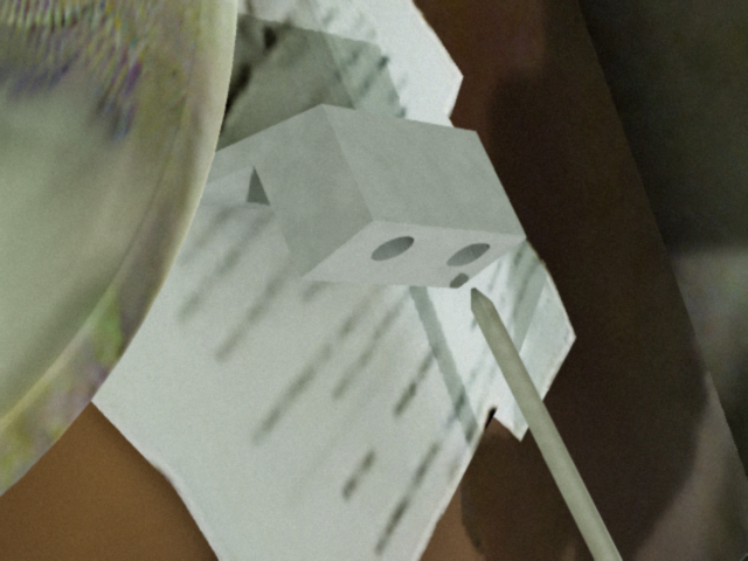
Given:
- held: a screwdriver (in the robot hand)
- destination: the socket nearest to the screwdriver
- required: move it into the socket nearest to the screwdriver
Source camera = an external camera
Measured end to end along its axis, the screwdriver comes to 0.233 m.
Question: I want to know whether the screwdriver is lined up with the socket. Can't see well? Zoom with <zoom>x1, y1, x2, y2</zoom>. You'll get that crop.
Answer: <zoom>330, 180, 530, 380</zoom>
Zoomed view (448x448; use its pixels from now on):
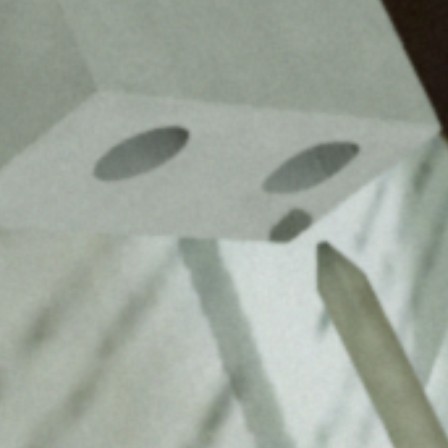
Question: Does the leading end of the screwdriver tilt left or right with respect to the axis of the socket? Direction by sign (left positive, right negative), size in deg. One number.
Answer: 2
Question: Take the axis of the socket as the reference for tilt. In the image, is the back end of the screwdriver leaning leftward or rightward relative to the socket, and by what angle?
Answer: Rightward, 2°
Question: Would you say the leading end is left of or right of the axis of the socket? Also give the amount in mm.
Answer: 2 mm left
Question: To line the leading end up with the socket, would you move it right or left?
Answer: Right
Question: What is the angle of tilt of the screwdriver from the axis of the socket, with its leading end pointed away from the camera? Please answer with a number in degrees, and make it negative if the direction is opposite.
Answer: 0
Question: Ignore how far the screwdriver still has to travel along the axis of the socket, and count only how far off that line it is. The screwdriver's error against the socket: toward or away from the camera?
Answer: Away
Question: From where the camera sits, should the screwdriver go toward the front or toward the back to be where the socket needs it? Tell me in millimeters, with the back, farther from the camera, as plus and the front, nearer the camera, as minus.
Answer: -4 mm
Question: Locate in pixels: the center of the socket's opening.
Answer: (310, 168)
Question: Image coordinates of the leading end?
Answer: (321, 242)
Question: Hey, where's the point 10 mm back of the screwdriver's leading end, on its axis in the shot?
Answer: (359, 320)
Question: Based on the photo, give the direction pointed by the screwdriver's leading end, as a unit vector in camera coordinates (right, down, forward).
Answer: [-0.40, -0.84, 0.37]
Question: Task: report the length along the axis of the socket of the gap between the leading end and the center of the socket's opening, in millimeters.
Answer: 7
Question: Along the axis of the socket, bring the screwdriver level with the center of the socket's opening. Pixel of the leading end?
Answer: (295, 187)
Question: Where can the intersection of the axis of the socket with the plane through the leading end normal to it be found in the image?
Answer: (336, 224)
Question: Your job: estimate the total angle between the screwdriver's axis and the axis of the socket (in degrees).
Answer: 2
